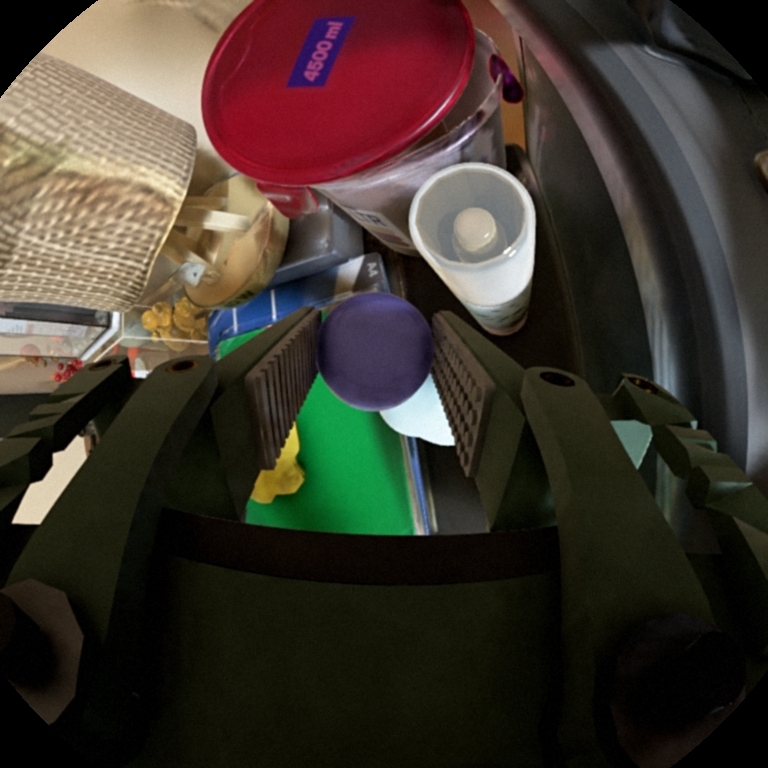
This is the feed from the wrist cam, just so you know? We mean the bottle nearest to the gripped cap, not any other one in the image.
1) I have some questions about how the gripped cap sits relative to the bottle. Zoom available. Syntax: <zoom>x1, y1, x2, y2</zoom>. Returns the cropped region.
<zoom>260, 210, 520, 470</zoom>
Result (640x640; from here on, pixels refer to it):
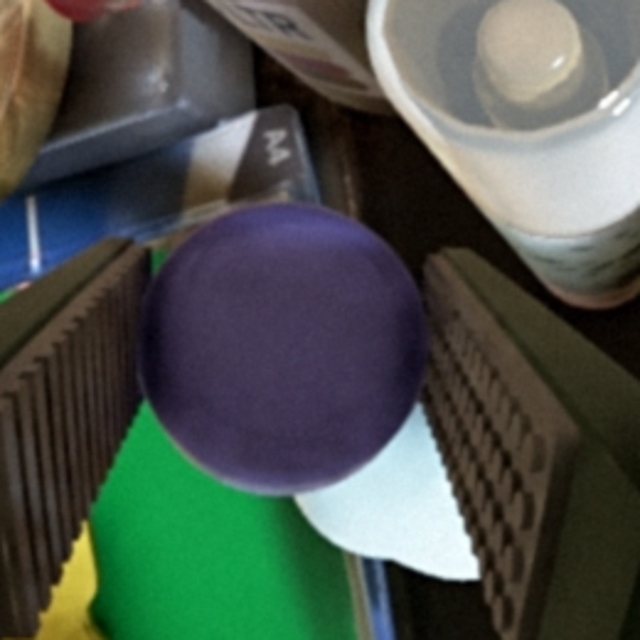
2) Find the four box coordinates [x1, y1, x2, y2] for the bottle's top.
[284, 344, 487, 557]
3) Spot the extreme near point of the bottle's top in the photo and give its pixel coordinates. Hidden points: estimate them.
(488, 449)
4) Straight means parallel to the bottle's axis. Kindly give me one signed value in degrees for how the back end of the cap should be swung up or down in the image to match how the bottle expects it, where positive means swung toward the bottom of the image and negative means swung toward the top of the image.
+12°
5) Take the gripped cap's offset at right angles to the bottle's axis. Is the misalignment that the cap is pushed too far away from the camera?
Yes
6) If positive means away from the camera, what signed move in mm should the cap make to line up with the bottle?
-9.2 mm
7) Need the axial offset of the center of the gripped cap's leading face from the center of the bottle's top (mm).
20.6 mm
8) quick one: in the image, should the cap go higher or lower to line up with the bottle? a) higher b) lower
b
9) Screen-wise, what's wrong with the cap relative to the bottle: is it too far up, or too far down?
It's too far up on the screen.
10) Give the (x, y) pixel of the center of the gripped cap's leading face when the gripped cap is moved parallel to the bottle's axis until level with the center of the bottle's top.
(329, 365)
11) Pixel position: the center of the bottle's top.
(381, 451)
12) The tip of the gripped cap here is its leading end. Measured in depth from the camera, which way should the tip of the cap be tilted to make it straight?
Toward the camera
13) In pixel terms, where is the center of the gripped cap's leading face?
(281, 360)
